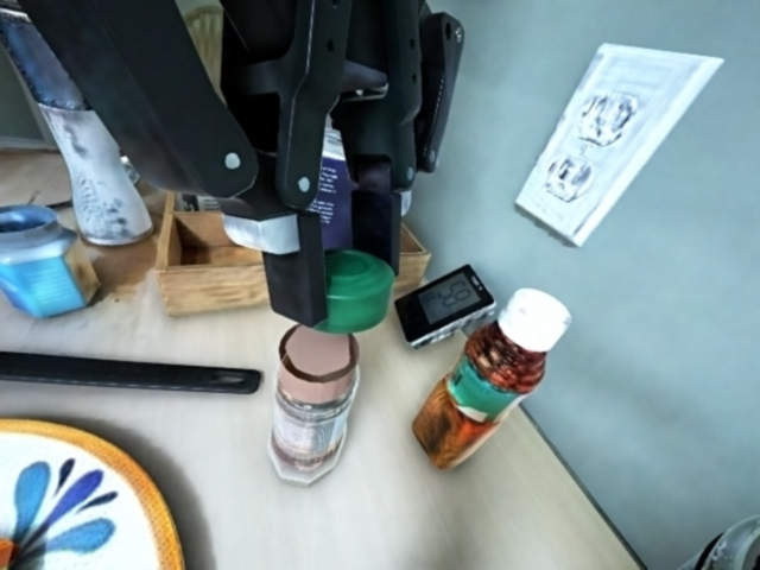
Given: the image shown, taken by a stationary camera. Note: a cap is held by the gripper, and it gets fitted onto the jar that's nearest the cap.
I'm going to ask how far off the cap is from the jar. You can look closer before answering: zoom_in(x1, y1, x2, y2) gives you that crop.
zoom_in(250, 240, 430, 420)
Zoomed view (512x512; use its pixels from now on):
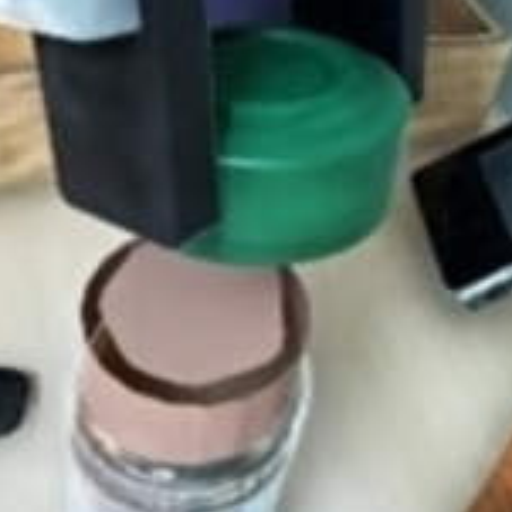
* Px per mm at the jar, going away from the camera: 5.1
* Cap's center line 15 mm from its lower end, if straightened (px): (271,101)
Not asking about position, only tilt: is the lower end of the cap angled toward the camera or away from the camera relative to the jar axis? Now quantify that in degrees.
Toward, 10°
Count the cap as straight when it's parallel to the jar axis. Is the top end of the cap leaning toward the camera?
No
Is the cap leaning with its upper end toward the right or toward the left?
Its upper end is leaning toward the left.
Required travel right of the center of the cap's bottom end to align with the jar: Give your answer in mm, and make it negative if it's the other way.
-5.8
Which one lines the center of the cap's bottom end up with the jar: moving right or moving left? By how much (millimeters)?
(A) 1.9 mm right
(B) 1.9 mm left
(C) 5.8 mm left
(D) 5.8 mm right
C
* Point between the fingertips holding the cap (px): (261,158)
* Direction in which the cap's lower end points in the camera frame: [-0.10, 0.87, 0.48]
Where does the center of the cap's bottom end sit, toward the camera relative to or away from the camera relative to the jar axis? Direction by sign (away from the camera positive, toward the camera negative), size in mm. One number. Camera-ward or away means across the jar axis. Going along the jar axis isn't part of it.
4.7
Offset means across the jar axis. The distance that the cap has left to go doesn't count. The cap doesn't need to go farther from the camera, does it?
No, it doesn't.
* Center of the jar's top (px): (197,301)
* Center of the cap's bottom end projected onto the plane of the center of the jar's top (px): (238,283)
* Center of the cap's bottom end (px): (256,181)
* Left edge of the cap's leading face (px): (115,172)
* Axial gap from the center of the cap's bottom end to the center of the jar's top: 23.1 mm
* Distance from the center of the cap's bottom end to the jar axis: 7.5 mm
